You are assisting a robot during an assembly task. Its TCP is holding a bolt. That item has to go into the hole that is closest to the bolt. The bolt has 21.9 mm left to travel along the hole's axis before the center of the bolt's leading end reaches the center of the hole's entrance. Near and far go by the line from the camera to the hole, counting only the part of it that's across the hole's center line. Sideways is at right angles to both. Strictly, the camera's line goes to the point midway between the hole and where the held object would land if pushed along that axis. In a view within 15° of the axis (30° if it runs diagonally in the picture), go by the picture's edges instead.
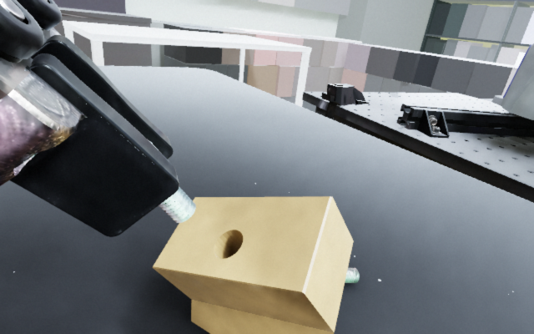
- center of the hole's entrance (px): [228, 243]
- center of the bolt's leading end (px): [184, 212]
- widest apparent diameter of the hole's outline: 35 px
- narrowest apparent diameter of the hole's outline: 23 px
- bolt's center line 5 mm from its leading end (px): [174, 201]
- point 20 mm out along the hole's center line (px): [195, 206]
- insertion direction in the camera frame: [0.42, 0.69, 0.59]
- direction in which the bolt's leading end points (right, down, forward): [0.43, 0.67, 0.61]
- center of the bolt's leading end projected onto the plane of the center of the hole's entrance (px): [222, 252]
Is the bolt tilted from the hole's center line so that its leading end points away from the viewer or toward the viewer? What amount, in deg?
away, 1.1 degrees
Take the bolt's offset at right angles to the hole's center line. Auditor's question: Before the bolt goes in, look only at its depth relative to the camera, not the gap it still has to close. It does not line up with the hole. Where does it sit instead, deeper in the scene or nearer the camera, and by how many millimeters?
Nearer the camera, 1.2 mm
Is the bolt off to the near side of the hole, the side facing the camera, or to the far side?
near
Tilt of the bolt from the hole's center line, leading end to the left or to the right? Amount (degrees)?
right, 1.3 degrees
